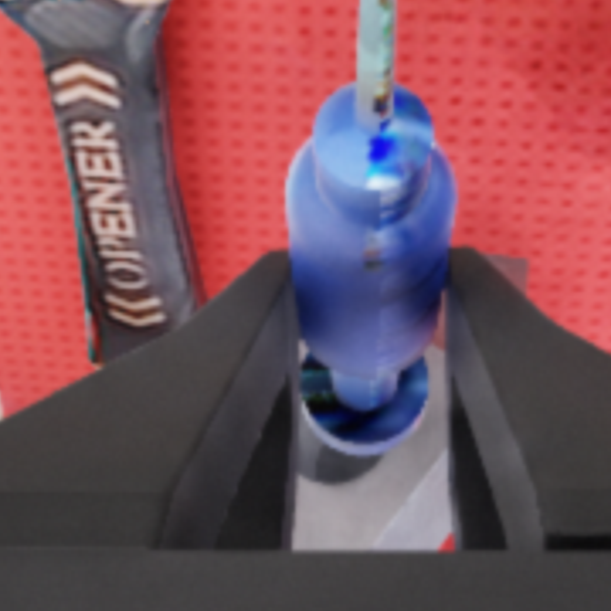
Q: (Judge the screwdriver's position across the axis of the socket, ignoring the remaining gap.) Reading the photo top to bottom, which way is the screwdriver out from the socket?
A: Toward the bottom

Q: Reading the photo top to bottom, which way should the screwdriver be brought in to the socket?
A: Toward the top

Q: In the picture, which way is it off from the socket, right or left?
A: right

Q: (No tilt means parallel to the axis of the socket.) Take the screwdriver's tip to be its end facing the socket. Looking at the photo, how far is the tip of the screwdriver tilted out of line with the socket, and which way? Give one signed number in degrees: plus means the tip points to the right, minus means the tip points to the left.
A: -13°

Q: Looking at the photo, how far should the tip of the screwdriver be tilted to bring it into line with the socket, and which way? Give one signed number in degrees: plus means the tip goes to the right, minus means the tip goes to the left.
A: 13°

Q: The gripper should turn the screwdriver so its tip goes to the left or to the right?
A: So the tip goes to the right.

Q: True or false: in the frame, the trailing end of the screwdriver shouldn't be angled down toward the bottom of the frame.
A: True

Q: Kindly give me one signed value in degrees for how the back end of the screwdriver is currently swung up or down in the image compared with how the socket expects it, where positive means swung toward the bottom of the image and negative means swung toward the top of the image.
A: +3°

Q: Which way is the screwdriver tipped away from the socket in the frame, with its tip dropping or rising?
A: rising
